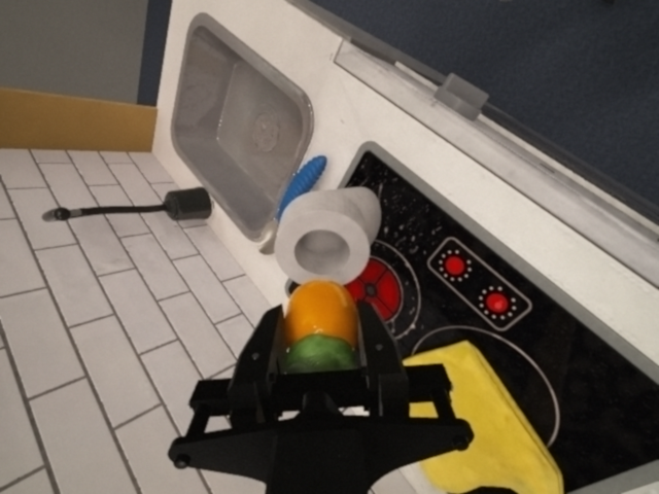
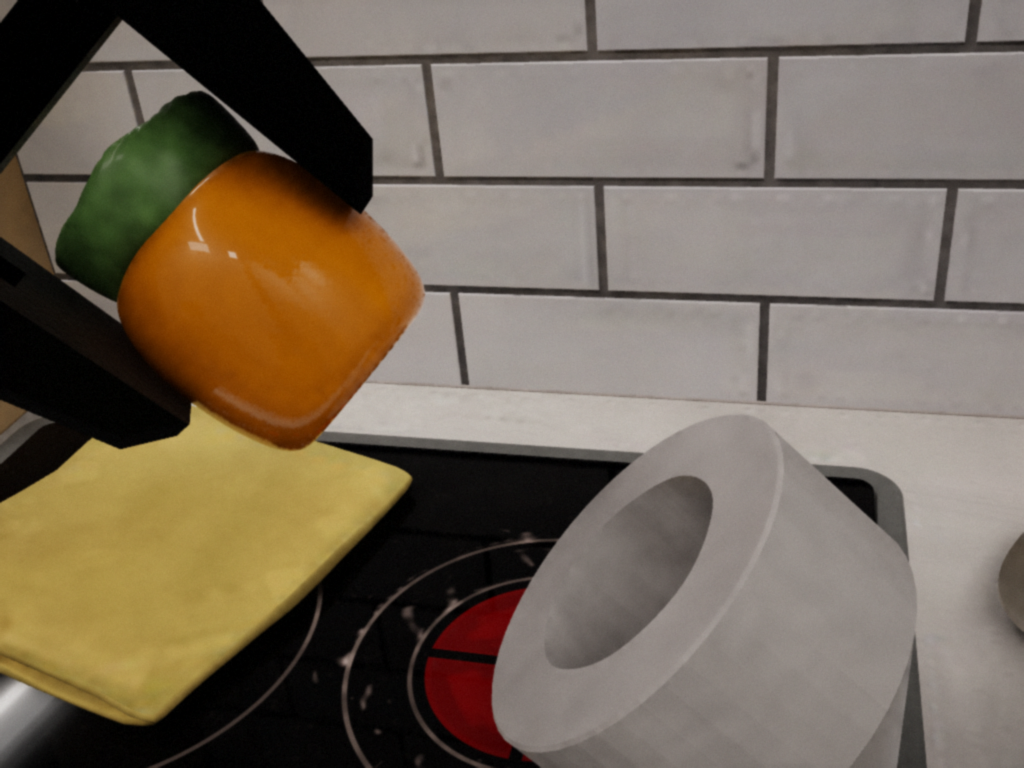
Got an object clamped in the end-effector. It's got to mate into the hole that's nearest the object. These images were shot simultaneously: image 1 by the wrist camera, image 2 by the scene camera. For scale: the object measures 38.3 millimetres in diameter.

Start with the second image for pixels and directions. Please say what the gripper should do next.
Swing the object's back end 8° closer to the camera, pivoting on its leading end. Move the object 3 mm up in the image and 10 mm farther from the camera. Then slide it straight in.
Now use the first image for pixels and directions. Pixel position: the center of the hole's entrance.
[322, 253]
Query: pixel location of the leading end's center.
[321, 295]
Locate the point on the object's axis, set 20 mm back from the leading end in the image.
[321, 325]
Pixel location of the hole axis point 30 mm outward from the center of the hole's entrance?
[321, 279]
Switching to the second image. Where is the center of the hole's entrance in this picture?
[624, 569]
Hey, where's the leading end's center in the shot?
[367, 381]
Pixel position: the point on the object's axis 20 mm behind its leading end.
[264, 293]
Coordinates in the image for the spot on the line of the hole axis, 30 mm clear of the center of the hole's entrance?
[495, 461]
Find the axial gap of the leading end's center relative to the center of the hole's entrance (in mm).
56
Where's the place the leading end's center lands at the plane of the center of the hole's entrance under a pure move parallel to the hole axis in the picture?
[632, 599]
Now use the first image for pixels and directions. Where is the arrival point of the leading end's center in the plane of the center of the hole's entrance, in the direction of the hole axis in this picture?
[323, 241]
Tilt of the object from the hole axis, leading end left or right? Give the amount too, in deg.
1° left
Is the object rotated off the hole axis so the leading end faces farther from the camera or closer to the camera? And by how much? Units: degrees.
8° closer
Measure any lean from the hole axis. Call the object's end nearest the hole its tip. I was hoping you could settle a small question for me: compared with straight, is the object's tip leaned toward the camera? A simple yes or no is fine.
Yes
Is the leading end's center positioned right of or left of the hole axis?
right
